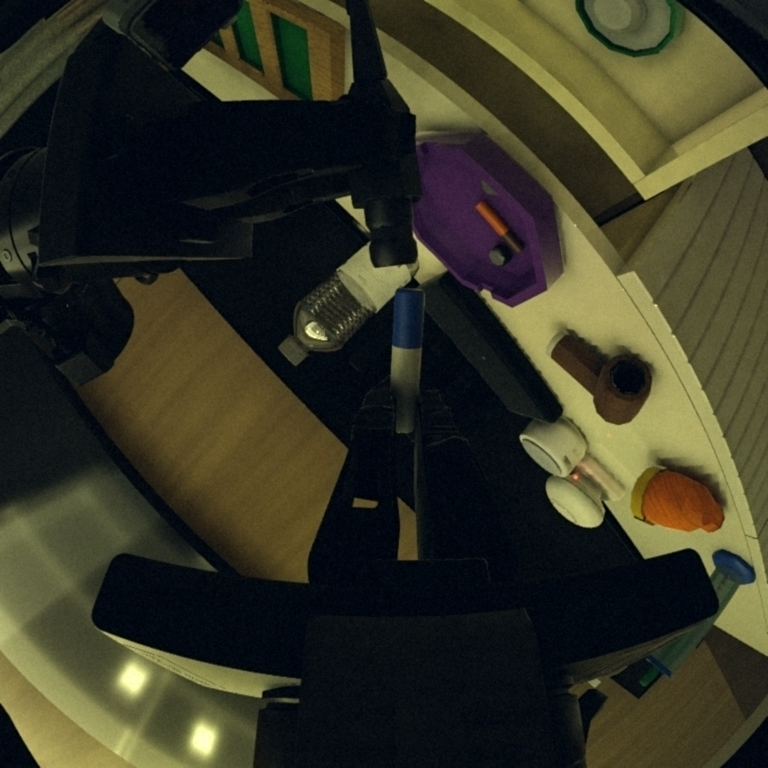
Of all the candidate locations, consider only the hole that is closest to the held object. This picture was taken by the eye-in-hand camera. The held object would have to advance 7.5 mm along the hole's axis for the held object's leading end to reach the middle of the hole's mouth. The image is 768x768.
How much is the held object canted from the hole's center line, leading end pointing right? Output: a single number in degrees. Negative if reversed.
10.1
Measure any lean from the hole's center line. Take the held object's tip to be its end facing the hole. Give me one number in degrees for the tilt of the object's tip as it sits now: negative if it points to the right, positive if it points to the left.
-10.1°
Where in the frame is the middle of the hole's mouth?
(395, 265)
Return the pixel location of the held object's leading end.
(410, 289)
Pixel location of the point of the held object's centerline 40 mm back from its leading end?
(402, 416)
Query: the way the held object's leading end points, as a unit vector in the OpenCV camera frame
[0.04, -0.95, -0.32]
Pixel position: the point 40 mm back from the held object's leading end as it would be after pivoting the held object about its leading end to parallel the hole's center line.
(424, 416)
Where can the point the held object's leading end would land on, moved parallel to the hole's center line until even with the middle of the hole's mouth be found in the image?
(406, 263)
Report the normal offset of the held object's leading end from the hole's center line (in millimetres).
3.5 mm
